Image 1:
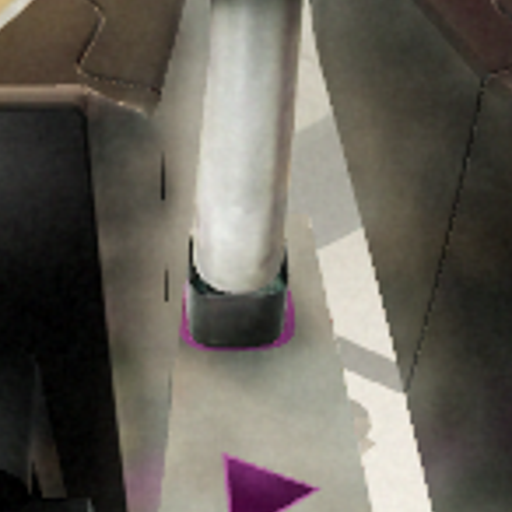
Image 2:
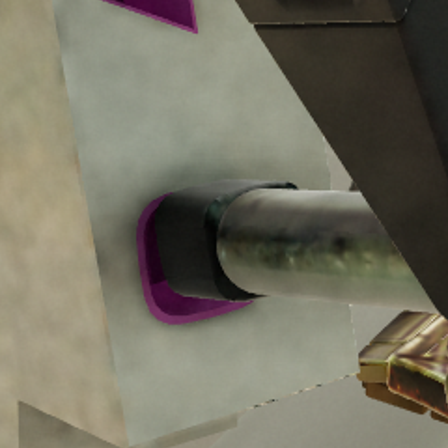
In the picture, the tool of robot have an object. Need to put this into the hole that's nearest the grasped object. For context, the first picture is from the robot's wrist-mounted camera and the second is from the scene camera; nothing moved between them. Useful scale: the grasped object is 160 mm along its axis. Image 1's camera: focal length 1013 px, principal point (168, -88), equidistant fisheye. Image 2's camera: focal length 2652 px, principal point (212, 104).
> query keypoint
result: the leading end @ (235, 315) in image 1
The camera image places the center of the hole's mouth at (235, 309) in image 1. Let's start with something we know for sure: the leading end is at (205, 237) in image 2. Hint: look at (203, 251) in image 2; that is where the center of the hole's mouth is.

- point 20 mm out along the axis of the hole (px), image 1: (240, 218)
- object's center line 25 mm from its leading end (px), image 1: (240, 210)
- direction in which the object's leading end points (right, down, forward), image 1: [0.02, 0.85, 0.53]
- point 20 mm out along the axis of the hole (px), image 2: (283, 276)
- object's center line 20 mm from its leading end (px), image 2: (285, 242)
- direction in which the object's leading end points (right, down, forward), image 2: [-0.47, 0.01, 0.88]
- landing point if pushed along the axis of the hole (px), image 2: (202, 236)
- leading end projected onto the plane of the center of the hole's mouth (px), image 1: (235, 319)

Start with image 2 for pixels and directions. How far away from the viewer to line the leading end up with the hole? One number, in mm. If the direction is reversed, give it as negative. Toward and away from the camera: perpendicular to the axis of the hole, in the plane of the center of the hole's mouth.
0.7

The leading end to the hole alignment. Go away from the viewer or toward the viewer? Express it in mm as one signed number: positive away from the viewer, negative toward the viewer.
0.7

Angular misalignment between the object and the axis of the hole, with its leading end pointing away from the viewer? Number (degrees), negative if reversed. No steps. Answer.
2

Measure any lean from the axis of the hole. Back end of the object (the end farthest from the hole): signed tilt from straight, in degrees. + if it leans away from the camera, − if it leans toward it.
-2°

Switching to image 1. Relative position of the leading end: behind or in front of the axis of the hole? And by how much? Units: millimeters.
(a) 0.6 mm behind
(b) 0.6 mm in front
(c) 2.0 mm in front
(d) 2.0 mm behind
c

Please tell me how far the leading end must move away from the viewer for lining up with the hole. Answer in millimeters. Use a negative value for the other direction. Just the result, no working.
2.0
